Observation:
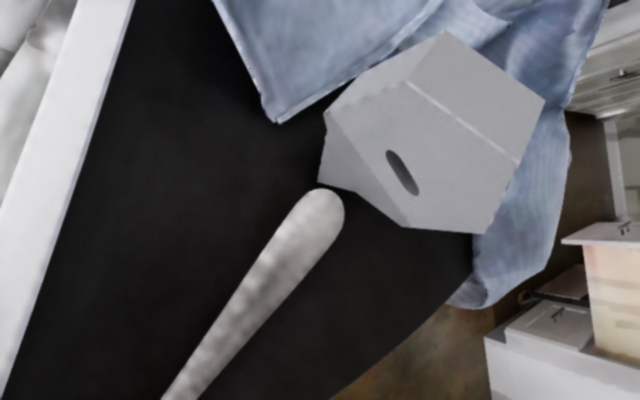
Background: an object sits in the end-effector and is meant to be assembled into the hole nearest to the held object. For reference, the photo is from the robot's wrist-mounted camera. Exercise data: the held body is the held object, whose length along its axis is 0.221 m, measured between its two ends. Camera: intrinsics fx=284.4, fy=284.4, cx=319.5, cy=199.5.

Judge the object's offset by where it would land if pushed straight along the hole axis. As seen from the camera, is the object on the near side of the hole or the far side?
far
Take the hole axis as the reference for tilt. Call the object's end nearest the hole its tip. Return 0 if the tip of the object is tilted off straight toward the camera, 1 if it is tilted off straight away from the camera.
0
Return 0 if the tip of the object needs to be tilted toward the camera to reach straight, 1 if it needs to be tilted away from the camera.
1
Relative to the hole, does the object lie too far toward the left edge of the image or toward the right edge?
It lies too far toward the left edge.
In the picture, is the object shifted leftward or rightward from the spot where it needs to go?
It's shifted leftward.
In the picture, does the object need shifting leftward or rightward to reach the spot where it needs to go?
It needs shifting rightward.
